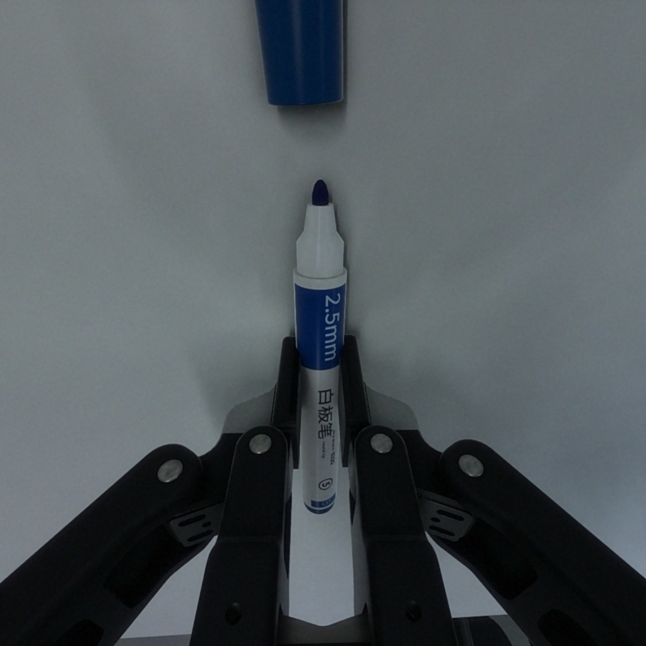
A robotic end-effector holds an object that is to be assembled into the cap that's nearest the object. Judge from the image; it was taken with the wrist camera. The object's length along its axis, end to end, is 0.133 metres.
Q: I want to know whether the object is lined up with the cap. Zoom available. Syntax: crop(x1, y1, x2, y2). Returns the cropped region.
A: crop(210, 50, 470, 310)
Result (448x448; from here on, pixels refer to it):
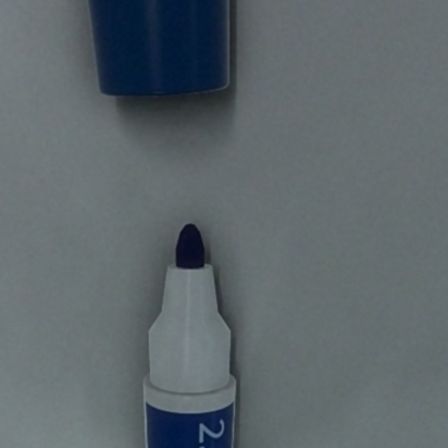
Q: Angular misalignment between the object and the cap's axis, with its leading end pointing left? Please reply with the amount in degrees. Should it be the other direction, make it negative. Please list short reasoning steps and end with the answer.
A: Leading end at [190, 223]
30 mm back along its center line: [189, 411]
If it were straight, that would be at [198, 398]
The difference has a component of 9.8 px left
At about 5.63 px/mm, that's 9.8 / 5.63 = 1.7 mm
Its tail end leans asin(1.7 / 30) = 3° that way, so its leading end points right
Final answer: -3
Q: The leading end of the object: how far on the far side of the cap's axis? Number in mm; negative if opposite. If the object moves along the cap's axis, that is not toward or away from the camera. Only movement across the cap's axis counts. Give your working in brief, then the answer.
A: Leading end at [190, 223], cap at [164, 89]
Gap along the axis ≈ 16.6 mm
Pushed straight in, it lands at [183, 86]
Its miss has a component of 1.9 px to the far side
Scale that way ≈ 0.7 px/mm
Offset = 1.9 / 0.7 = 2.7 mm
Final answer: 2.7
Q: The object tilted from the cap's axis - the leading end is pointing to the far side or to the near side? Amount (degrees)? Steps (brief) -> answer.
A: Leading end at [190, 223]
30 mm back along its center line: [189, 411]
If it were straight, that would be at [198, 398]
The difference has a component of 15.7 px to the near side
At about 3.01 px/mm, that's 15.7 / 3.01 = 5.2 mm
Its tail end leans asin(5.2 / 30) = 10° that way, so its leading end points to the far side
Final answer: 10° to the far side
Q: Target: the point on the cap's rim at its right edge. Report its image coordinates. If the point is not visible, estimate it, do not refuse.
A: [219, 86]
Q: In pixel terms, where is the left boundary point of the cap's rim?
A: [108, 92]
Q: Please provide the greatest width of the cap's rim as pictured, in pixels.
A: 110
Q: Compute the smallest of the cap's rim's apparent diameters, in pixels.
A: 10
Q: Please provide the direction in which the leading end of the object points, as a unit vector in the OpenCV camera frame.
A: [0.01, -0.88, -0.48]
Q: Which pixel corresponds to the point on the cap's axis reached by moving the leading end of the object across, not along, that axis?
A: [173, 229]
